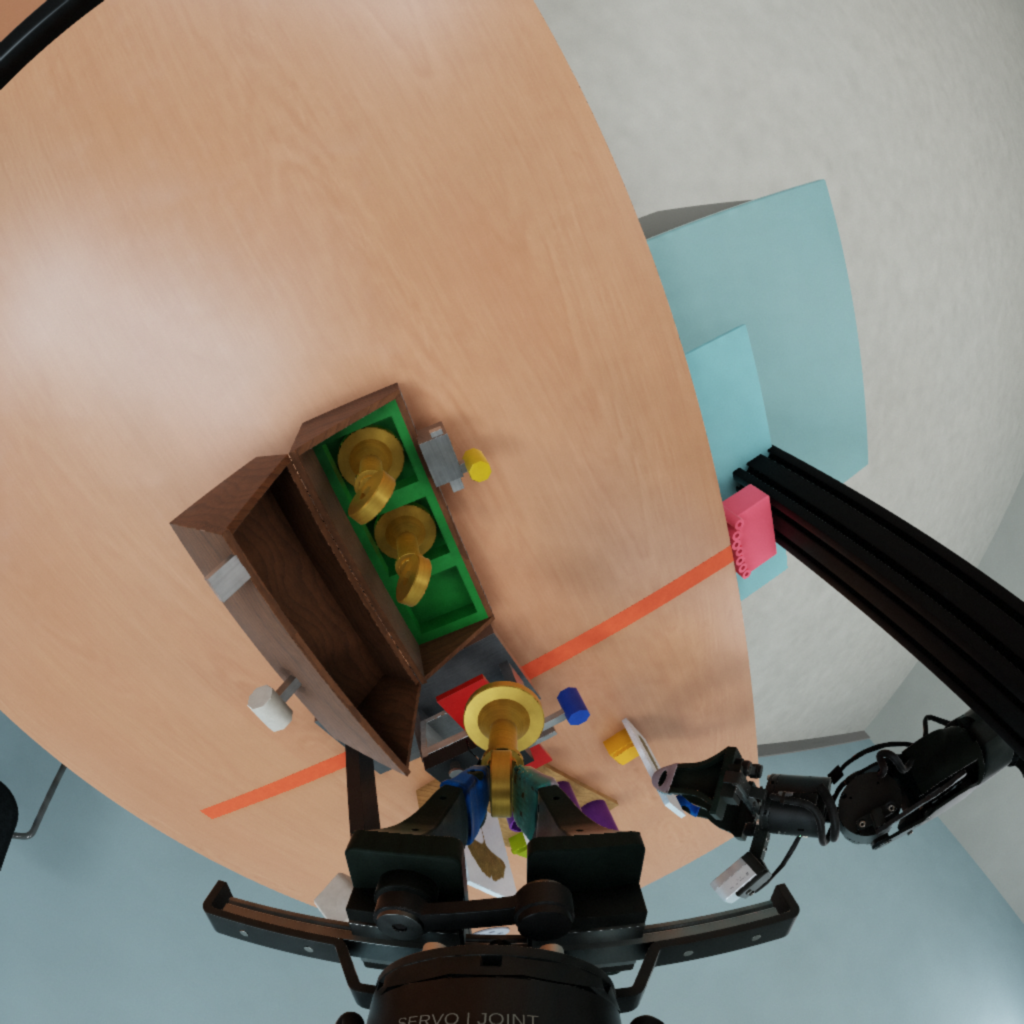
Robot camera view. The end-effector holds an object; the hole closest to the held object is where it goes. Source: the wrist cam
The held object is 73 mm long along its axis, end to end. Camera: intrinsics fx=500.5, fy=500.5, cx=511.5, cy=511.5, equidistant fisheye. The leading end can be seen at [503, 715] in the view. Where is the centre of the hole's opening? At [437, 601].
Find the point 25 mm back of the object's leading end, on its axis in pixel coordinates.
[503, 741]
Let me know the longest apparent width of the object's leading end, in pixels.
80
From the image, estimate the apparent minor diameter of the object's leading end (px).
68
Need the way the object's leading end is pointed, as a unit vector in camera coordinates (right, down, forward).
[0.00, -0.09, 1.00]
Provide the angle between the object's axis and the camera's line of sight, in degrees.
28
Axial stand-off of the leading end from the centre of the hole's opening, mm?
113 mm
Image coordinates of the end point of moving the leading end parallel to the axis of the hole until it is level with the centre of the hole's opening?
[462, 590]
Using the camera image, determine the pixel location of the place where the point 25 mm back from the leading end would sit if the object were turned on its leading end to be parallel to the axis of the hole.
[517, 754]
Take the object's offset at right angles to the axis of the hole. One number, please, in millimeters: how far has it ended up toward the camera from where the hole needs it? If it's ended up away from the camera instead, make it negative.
+4 mm
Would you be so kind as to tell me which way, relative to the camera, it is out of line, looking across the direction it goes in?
Toward the camera
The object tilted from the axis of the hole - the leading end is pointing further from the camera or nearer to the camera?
further
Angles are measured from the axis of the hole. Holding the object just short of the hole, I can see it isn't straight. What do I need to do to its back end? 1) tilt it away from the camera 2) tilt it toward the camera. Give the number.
1
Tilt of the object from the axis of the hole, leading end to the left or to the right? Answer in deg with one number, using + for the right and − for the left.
11
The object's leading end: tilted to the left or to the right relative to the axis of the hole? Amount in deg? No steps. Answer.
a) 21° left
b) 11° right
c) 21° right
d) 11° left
b
